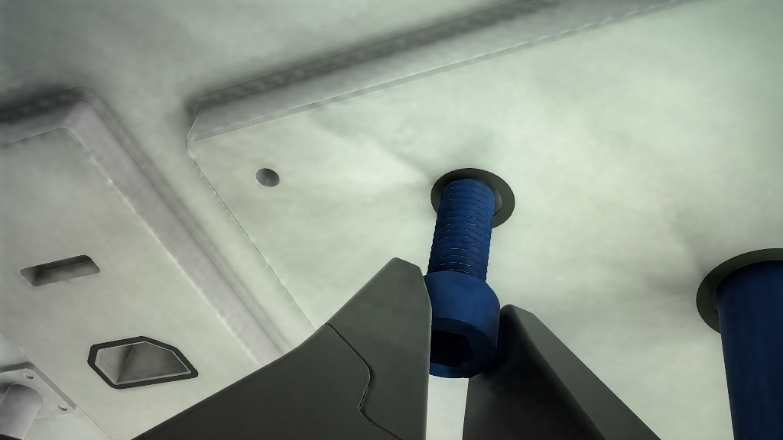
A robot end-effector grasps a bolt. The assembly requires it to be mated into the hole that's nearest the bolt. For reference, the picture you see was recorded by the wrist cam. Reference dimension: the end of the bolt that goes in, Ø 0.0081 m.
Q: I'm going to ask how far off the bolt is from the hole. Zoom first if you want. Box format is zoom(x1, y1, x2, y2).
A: zoom(330, 70, 600, 340)
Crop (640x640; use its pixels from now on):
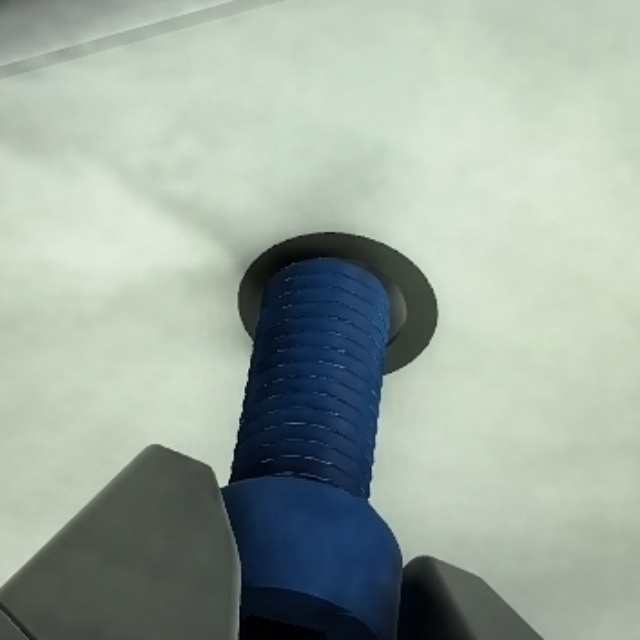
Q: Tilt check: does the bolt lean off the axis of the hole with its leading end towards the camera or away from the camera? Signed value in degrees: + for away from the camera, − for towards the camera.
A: -0.6
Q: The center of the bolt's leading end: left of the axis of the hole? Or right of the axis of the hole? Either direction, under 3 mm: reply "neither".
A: neither
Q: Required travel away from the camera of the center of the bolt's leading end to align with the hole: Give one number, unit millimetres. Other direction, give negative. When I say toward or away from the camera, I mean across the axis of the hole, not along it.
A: +1.5
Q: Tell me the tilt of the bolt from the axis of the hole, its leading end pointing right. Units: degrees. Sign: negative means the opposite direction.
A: -0.2
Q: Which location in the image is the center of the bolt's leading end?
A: (325, 305)
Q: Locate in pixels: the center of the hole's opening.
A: (337, 309)
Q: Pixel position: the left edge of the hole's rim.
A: (268, 299)
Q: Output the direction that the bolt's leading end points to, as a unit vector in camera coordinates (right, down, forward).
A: [0.16, -0.69, 0.70]
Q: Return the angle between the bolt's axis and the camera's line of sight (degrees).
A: 43.0
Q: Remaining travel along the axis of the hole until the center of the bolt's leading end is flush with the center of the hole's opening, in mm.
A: 1.5 mm
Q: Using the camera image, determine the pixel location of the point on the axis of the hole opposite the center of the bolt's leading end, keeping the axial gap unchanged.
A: (334, 325)
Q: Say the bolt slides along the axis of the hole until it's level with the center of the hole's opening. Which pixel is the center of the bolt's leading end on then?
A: (328, 289)
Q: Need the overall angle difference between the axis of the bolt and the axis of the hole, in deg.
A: 0.6
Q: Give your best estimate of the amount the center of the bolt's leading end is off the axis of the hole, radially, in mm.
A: 1.7
